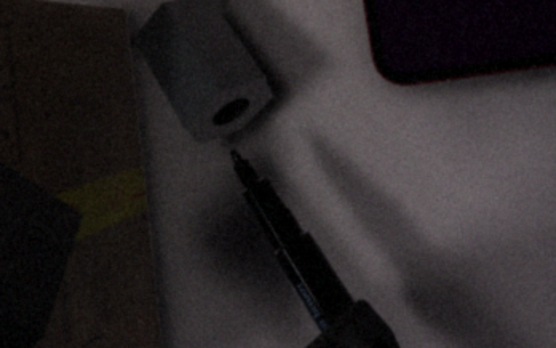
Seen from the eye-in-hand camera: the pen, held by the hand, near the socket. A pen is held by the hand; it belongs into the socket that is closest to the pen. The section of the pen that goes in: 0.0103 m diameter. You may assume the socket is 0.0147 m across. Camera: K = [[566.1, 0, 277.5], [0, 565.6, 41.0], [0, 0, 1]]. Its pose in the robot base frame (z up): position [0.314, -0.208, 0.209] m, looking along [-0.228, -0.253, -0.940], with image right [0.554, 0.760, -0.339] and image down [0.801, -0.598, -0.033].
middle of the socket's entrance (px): [231, 112]
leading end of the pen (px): [231, 149]
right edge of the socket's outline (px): [249, 100]
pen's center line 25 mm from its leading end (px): [271, 212]
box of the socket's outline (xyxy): [212, 98, 249, 125]
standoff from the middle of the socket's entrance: 10 mm
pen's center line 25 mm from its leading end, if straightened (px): [269, 211]
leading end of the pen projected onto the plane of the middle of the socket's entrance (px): [217, 127]

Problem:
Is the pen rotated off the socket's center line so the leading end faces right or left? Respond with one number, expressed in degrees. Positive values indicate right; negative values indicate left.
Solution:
-1

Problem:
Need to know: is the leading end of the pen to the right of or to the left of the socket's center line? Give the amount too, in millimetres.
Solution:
7 mm left

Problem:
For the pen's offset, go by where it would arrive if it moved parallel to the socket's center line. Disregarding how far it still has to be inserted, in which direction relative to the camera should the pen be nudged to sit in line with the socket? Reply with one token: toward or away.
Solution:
toward

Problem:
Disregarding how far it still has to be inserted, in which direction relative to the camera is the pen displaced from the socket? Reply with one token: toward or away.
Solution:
away

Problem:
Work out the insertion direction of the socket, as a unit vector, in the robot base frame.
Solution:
[-0.97, -0.10, -0.24]

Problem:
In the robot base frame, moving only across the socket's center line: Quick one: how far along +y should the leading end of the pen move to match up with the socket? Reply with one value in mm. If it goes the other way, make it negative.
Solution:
8

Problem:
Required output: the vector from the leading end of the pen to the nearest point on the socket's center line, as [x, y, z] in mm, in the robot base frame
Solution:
[-1.1, 8.1, 1.4]

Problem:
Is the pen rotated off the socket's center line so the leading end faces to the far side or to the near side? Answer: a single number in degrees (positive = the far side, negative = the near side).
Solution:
-8

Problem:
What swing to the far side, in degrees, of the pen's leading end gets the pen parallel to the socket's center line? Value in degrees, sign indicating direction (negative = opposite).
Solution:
8
